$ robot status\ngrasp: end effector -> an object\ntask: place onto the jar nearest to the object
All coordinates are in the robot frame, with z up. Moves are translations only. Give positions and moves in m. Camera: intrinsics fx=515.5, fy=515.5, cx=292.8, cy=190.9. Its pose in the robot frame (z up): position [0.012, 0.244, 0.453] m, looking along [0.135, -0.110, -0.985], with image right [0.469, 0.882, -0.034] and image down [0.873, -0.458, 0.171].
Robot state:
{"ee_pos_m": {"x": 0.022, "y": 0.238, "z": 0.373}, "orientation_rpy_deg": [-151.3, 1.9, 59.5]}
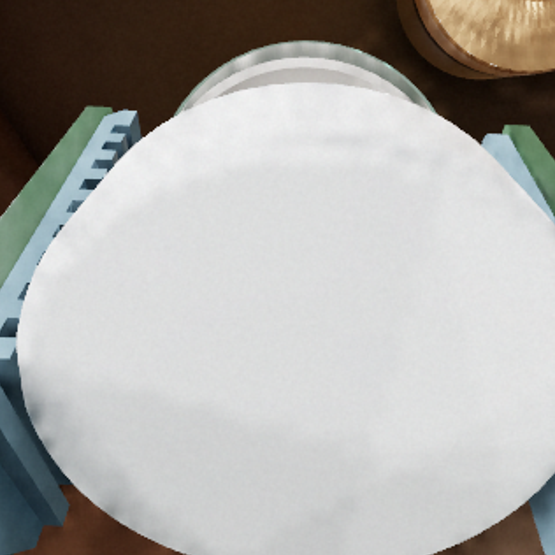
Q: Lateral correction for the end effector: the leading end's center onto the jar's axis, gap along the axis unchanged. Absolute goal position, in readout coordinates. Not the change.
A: {"x": 0.016, "y": 0.241, "z": 0.373}

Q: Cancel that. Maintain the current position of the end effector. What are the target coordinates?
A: {"x": 0.022, "y": 0.238, "z": 0.373}

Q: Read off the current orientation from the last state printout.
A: [-151.3, 1.9, 59.5]
